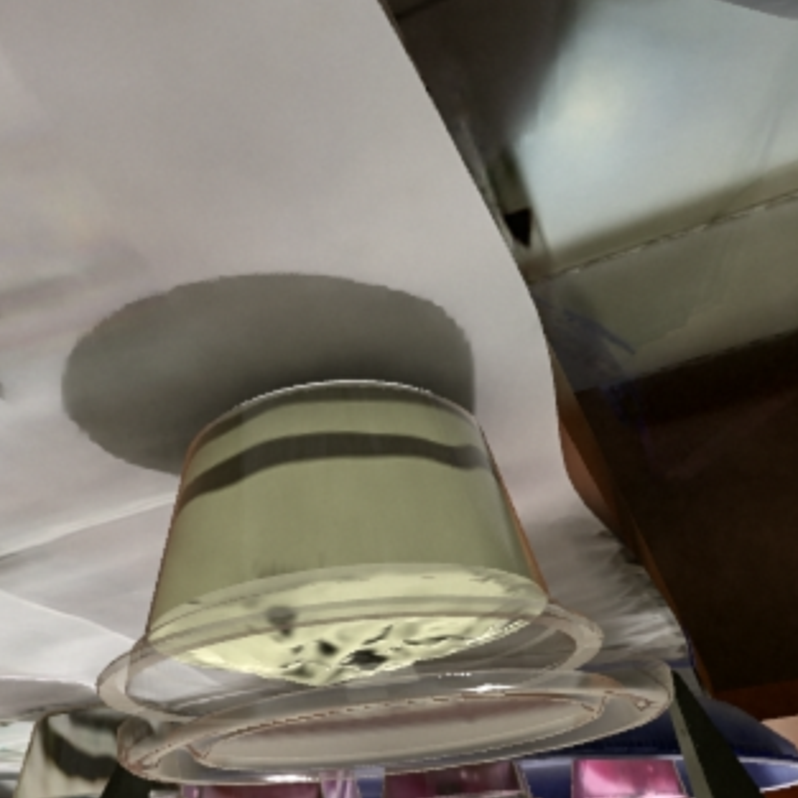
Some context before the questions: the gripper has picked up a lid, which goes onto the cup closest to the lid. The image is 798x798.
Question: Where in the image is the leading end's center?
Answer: (397, 716)

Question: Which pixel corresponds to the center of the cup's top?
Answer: (355, 680)

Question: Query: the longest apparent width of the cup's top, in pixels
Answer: 515

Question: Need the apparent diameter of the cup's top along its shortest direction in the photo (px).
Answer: 103

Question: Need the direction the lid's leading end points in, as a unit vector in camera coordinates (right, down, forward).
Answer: [-0.10, -0.87, 0.48]

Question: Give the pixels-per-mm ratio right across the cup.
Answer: 6.2

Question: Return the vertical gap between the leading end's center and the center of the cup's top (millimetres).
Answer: 7

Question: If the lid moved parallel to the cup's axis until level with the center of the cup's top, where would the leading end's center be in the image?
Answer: (392, 669)

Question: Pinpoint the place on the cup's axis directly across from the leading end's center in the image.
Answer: (359, 725)

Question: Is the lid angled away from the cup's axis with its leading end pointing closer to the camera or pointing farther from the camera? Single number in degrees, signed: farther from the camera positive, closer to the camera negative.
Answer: 0.6

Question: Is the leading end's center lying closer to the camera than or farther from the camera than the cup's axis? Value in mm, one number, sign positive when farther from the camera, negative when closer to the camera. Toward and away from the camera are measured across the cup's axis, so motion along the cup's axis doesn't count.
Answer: -6

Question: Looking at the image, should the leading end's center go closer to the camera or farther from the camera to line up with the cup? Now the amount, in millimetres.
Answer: 6 mm farther

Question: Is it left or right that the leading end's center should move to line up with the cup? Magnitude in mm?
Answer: 6 mm left

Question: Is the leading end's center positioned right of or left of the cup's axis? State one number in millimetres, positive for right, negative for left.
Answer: 6
